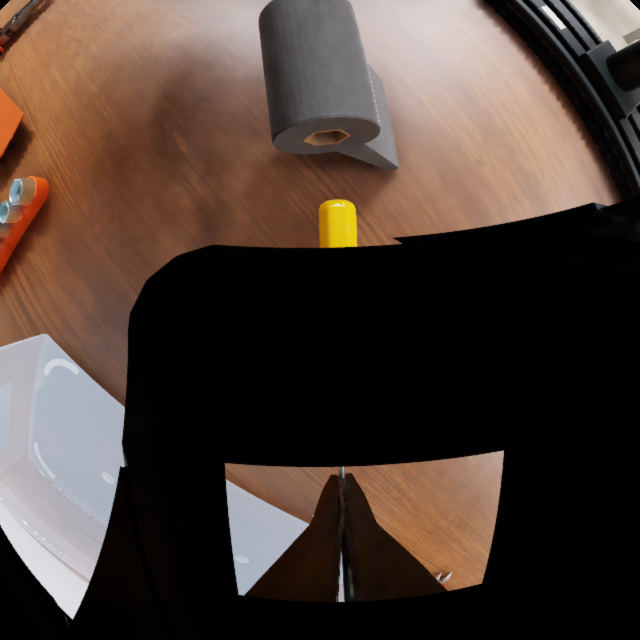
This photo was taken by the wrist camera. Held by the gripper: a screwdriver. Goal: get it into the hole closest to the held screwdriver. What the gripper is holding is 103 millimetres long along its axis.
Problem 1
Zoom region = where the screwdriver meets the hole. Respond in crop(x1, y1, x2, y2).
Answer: crop(270, 100, 440, 270)
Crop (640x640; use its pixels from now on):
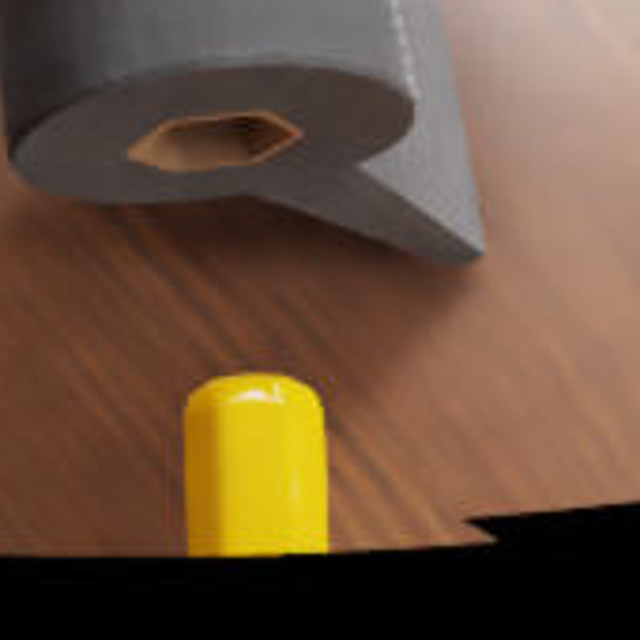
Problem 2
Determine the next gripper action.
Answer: Tilt the screwdriver's tail end 6° right and 3° away from the camera, pivoting on its leading end. Shift the screwdriver 2.6 mm towards the camera. Then push it straight in.
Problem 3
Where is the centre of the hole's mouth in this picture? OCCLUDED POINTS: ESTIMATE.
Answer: (214, 143)
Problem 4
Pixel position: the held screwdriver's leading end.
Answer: (252, 378)
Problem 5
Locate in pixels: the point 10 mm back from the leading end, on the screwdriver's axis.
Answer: (257, 514)
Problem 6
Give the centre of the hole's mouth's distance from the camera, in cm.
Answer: 8.6 cm
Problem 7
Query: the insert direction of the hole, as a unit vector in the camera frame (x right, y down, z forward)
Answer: [-0.13, -0.96, -0.25]
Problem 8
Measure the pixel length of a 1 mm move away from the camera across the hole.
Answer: 4.4
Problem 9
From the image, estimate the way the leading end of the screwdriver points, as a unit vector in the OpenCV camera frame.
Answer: [-0.03, -0.98, -0.20]
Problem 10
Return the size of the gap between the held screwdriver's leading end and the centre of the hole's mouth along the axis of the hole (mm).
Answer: 17.4
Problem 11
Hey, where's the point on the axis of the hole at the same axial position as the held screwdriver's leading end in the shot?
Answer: (248, 373)
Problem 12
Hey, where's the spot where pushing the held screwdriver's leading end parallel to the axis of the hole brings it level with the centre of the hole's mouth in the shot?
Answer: (219, 153)
